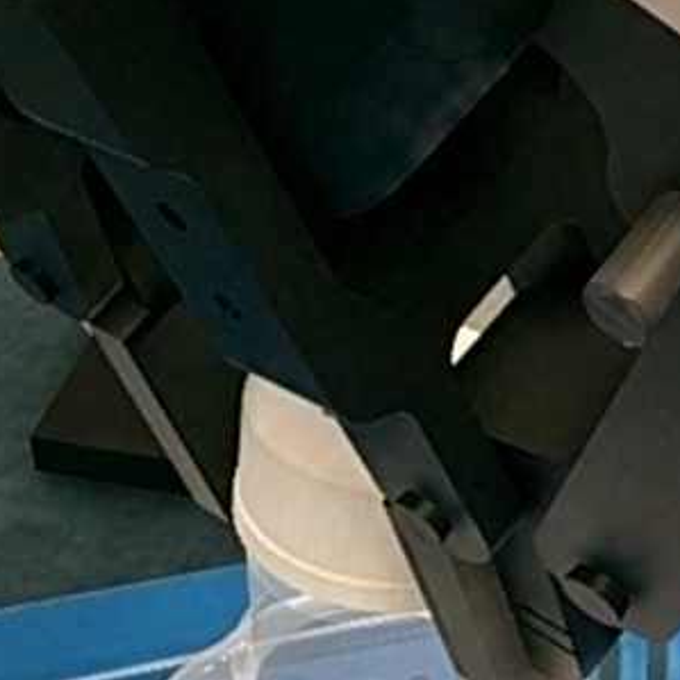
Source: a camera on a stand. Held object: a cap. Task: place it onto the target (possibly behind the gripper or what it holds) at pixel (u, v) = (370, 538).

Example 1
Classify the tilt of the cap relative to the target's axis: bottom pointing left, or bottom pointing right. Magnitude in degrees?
4° left
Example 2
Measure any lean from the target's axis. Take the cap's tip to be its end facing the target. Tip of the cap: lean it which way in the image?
Right
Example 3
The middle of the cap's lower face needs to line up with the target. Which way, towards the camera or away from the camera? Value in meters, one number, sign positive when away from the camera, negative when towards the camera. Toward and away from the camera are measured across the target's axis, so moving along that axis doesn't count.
-0.002
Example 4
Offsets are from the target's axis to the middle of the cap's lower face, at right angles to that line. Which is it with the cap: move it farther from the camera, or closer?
Move it closer to the camera, 2 mm.
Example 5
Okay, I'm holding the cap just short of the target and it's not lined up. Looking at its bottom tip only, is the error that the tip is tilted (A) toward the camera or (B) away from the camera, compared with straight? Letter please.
A
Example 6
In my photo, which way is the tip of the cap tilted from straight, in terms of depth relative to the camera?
Toward the camera
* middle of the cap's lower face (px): (385, 511)
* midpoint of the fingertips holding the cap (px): (405, 506)
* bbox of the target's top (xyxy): [246, 458, 495, 626]
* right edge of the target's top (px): (497, 536)
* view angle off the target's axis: 48°
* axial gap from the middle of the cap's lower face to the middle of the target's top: 0.002 m
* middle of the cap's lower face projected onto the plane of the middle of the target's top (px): (385, 524)
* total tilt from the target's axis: 5°
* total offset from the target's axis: 0.003 m
